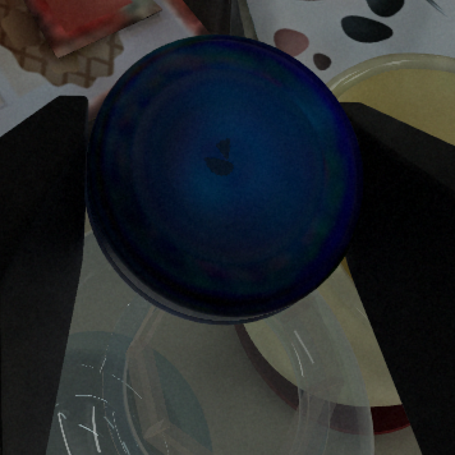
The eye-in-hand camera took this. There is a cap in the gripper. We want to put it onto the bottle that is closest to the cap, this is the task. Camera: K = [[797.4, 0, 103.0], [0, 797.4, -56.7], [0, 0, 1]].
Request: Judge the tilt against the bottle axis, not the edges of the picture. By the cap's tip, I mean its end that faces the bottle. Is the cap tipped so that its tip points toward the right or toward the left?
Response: Its tip points toward the right.
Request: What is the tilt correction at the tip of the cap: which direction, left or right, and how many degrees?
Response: Left, 7°
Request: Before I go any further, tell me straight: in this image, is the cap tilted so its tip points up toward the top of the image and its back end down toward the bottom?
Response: Yes
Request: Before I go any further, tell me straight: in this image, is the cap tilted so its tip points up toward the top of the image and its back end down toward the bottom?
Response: Yes
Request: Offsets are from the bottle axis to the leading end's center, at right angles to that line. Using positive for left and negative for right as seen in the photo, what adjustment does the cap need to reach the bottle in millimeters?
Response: -6 mm
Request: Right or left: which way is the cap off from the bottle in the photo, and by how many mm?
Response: Left, 6 mm
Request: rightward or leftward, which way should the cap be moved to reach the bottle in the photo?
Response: rightward
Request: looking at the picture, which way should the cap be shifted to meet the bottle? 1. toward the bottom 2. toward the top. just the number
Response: 1
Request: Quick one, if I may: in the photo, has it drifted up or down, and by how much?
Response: Up, 18 mm
